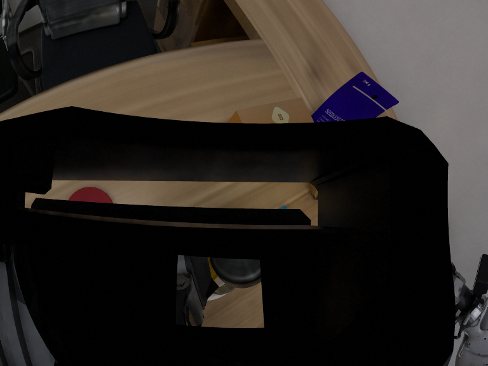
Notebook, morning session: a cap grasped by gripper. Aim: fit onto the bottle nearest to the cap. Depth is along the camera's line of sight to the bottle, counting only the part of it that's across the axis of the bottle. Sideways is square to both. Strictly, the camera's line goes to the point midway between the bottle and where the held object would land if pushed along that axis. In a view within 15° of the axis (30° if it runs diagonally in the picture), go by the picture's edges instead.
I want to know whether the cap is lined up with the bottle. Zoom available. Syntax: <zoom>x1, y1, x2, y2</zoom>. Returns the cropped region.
<zoom>140, 180, 280, 320</zoom>
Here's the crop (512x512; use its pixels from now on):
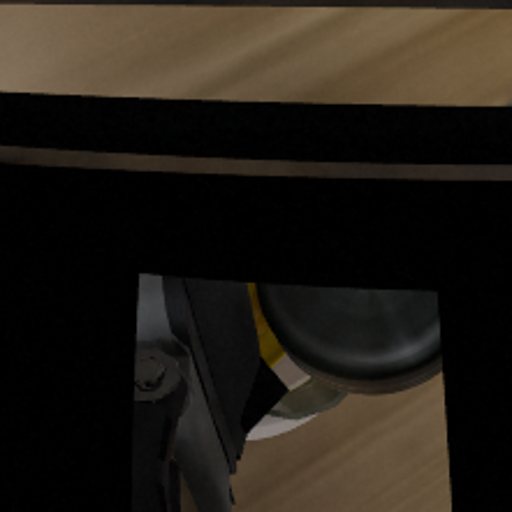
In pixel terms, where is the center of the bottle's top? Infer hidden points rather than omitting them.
(294, 338)
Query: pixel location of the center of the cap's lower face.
(373, 292)
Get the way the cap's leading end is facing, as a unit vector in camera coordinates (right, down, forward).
[0.05, 0.57, 0.82]
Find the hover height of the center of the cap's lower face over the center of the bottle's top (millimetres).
17.1 mm
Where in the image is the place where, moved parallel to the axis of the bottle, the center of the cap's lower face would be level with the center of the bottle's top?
(343, 284)
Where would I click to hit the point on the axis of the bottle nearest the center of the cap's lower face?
(320, 352)
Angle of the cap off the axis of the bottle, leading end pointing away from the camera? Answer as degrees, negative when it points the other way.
31.7
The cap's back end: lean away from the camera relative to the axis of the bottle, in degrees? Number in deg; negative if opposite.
-31.7
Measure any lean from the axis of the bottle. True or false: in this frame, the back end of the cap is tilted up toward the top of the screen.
True
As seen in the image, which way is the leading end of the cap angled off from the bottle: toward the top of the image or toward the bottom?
bottom
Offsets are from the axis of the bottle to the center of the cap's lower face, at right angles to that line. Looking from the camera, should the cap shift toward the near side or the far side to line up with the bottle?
Near side
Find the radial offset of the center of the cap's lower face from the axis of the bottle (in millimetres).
15.7 mm
